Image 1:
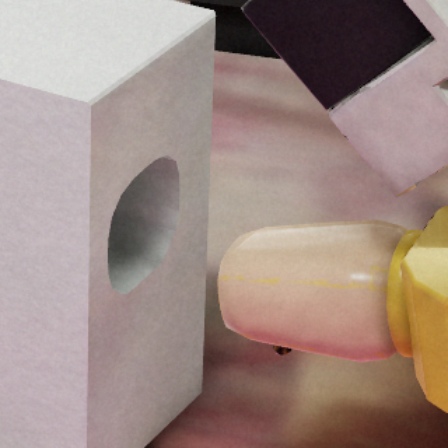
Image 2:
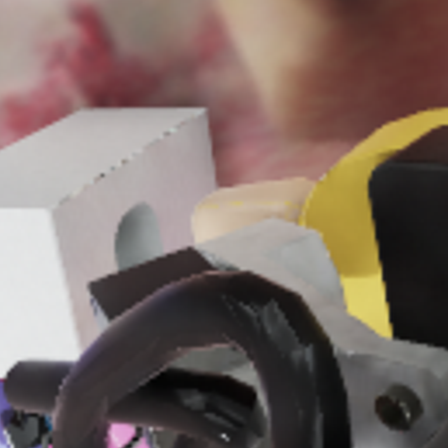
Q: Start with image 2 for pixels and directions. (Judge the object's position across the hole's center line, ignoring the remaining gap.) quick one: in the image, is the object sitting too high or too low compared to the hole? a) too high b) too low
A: a

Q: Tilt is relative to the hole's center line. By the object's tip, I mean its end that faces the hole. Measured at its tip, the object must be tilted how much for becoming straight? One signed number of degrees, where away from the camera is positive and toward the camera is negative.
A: -12°

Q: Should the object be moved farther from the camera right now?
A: No
